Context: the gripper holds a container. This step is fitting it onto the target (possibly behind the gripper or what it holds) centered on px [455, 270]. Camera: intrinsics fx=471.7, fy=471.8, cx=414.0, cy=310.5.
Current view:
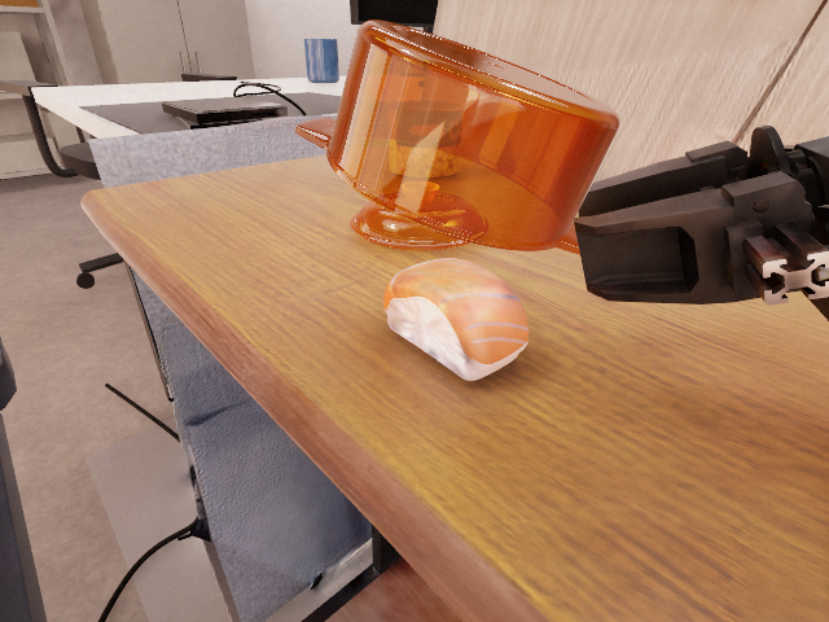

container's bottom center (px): (450, 185)
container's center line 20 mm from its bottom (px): (471, 126)
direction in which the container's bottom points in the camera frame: [-0.30, 0.79, 0.54]
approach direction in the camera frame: [-0.01, 0.87, 0.50]
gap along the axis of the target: 29.0 mm
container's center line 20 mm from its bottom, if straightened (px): (453, 122)

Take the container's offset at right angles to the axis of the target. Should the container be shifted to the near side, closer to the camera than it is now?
Yes

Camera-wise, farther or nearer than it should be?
Farther

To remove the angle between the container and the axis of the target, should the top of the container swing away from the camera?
yes

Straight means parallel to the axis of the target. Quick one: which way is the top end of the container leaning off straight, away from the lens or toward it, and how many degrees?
Toward the lens, 3°

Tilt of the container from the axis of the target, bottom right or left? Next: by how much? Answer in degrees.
left, 17 degrees

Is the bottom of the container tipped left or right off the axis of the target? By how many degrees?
left, 17 degrees
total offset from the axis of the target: 6.1 mm
